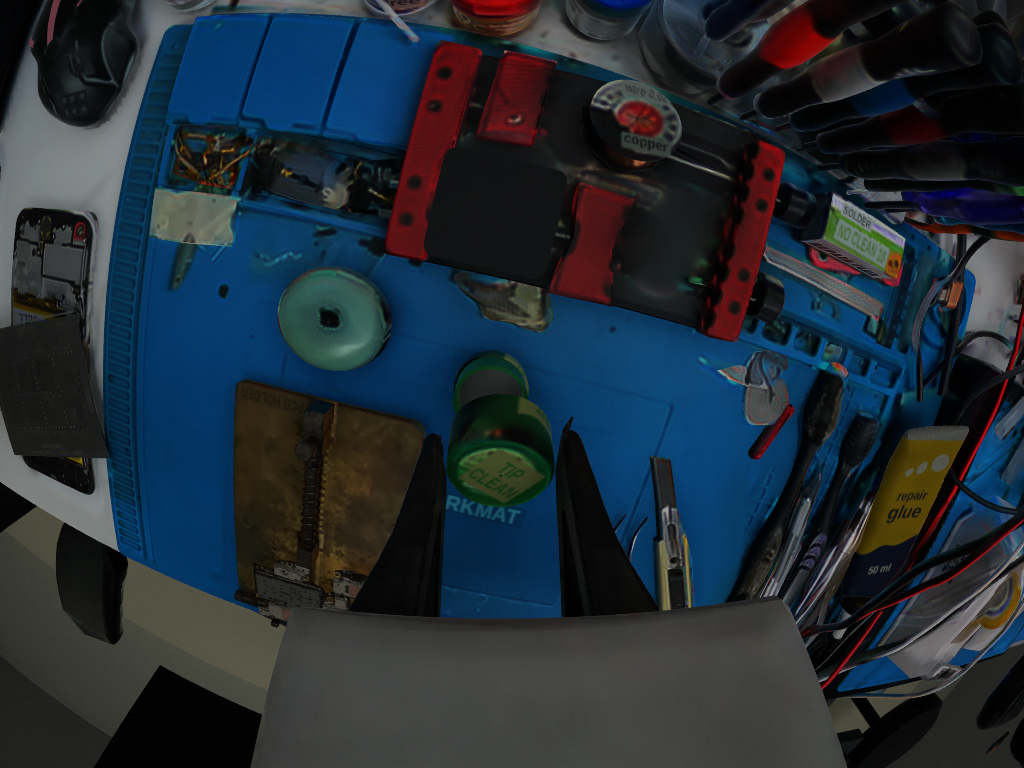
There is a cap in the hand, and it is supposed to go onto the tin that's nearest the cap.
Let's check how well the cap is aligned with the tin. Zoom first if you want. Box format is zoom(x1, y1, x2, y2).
zoom(390, 330, 590, 530)
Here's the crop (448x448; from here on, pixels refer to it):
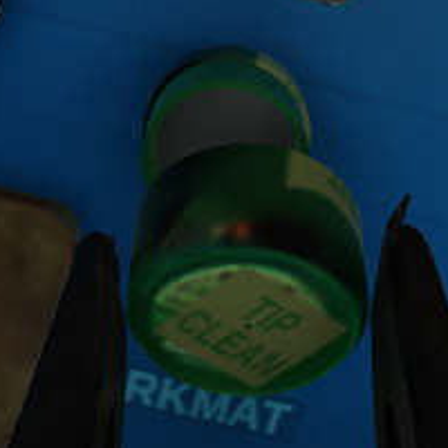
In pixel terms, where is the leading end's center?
[247, 233]
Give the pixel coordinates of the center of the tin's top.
[225, 161]
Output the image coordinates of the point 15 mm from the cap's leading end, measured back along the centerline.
[247, 314]
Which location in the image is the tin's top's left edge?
[140, 160]
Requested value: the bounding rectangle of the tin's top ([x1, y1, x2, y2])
[140, 78, 310, 240]
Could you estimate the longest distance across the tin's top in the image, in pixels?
170 px
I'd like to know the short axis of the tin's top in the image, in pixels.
161 px
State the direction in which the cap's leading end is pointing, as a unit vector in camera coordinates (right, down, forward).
[-0.02, -0.58, 0.81]
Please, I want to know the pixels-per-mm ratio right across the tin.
6.5
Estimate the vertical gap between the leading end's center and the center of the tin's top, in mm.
26.6 mm
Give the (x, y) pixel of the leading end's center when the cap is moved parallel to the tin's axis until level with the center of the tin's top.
[246, 170]
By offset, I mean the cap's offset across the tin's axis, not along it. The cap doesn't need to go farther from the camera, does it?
No, it doesn't.
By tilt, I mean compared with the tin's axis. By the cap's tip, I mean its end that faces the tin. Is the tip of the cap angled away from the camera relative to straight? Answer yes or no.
no
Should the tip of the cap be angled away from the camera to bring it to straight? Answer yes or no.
yes
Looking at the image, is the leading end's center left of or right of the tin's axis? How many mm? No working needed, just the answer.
Right, 3.3 mm
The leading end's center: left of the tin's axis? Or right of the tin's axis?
Right
